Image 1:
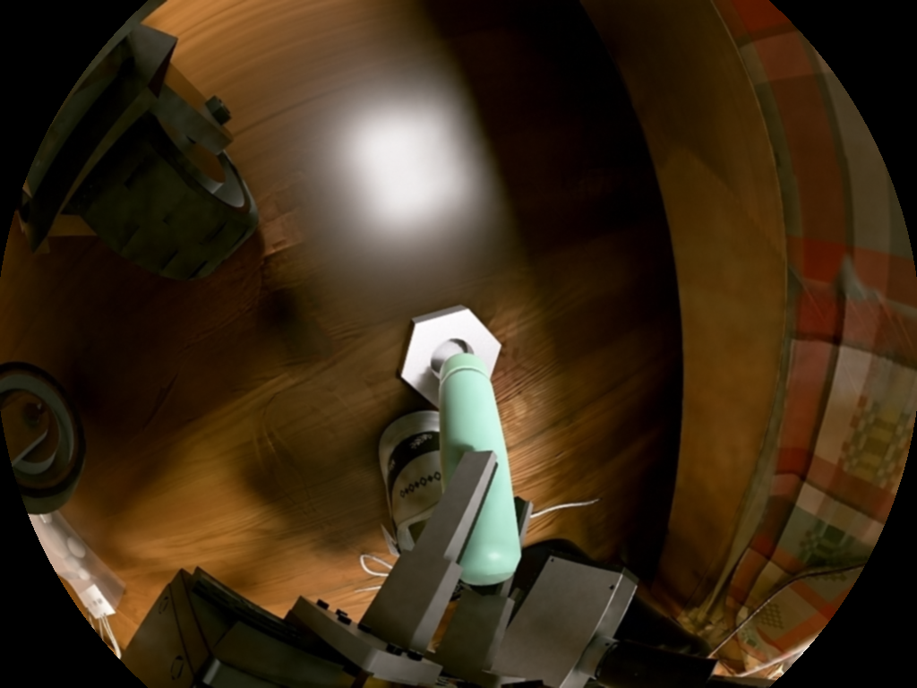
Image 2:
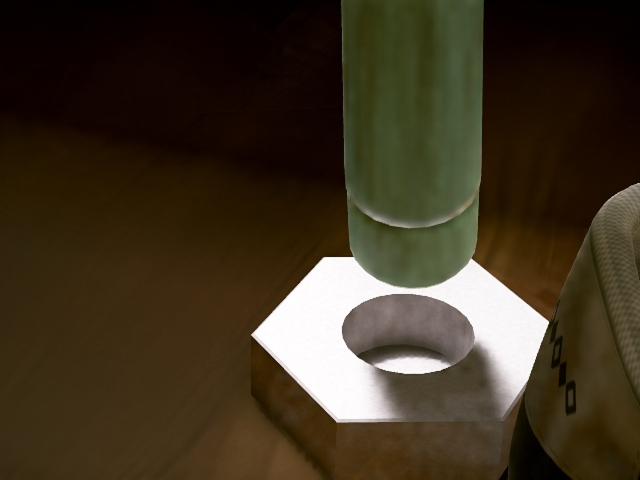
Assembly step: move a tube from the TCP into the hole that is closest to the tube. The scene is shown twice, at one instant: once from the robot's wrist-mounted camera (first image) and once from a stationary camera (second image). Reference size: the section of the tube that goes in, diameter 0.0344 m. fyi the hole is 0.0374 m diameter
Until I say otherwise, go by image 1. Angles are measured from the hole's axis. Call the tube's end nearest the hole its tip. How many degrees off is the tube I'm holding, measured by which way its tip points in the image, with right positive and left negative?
14°
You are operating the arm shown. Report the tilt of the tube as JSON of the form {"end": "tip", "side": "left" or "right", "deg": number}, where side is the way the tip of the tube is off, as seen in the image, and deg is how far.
{"end": "tip", "side": "right", "deg": 14}
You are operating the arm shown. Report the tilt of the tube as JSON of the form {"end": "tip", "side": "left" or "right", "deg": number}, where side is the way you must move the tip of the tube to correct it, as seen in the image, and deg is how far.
{"end": "tip", "side": "left", "deg": 14}
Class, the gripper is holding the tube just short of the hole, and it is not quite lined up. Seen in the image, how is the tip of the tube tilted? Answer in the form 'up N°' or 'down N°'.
up 6°
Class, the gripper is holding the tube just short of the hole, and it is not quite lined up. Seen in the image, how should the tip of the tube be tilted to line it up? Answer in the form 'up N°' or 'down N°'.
down 6°
